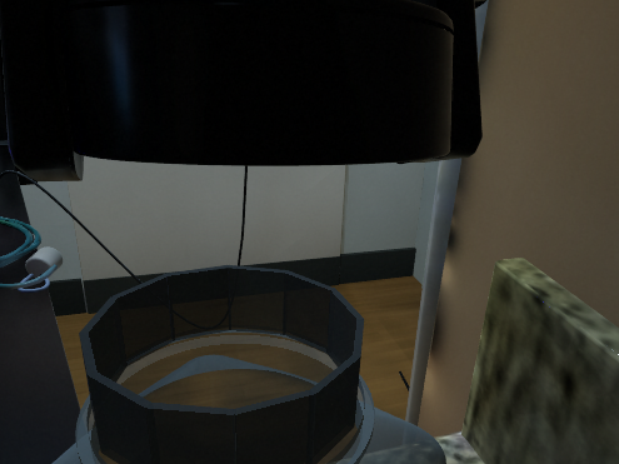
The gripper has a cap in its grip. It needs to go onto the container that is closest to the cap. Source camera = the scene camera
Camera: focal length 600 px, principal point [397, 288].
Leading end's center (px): [272, 149]
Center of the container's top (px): [231, 325]
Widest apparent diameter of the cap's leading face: 375 px
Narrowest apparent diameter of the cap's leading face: 27 px
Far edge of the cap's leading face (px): [268, 140]
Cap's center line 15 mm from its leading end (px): [267, 46]
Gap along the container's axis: 33.3 mm
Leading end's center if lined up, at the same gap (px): [225, 144]
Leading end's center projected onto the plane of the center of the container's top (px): [271, 330]

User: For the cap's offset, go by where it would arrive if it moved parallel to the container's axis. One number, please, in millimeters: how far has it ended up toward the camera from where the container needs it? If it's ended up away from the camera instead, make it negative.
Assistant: +1.9 mm

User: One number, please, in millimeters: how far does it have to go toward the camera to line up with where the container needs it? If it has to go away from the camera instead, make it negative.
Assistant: -1.9 mm

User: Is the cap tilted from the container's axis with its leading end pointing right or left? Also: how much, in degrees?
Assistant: Right, 2°

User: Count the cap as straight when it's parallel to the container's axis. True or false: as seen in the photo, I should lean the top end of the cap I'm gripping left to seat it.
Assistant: False

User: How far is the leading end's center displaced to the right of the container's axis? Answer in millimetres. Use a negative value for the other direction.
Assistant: +7.1

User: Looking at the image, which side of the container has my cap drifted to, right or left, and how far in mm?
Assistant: Right, 7.1 mm

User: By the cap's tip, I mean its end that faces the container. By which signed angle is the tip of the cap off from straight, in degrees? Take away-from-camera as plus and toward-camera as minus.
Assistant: -12°
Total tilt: 12°
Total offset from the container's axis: 7.4 mm
